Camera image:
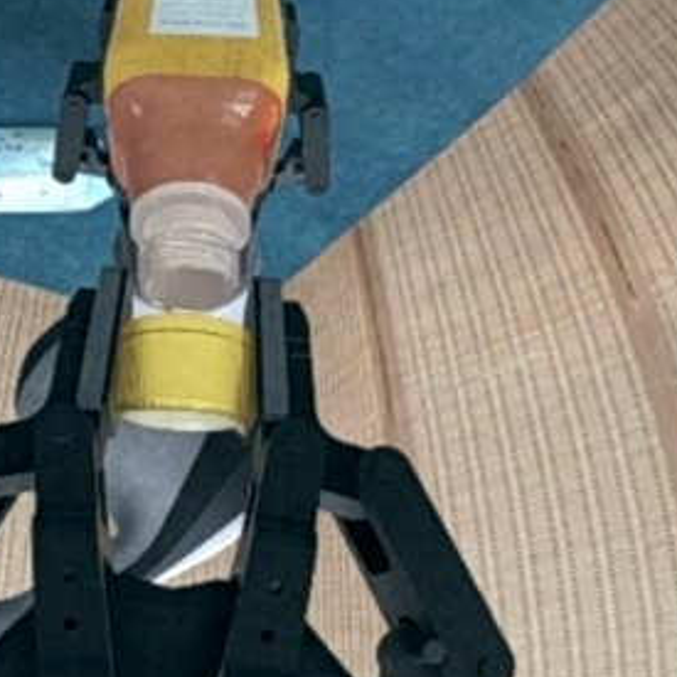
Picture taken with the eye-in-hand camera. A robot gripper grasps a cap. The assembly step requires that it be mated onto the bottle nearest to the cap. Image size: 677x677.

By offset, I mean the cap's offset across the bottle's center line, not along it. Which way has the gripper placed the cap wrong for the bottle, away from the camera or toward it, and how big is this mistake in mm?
Toward the camera, 2.5 mm.
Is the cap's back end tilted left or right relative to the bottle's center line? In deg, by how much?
2° left
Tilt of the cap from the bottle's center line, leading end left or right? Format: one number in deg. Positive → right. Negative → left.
2
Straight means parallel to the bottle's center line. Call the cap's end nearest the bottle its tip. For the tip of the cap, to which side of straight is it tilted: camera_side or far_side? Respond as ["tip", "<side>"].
["tip", "camera_side"]
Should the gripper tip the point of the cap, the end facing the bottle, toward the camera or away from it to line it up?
Away from it
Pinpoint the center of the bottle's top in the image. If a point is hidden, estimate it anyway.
(187, 290)
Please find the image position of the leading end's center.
(186, 334)
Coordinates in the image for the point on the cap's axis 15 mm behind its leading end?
(183, 394)
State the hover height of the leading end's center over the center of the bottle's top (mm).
13.7
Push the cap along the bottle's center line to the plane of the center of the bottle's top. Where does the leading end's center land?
(188, 285)
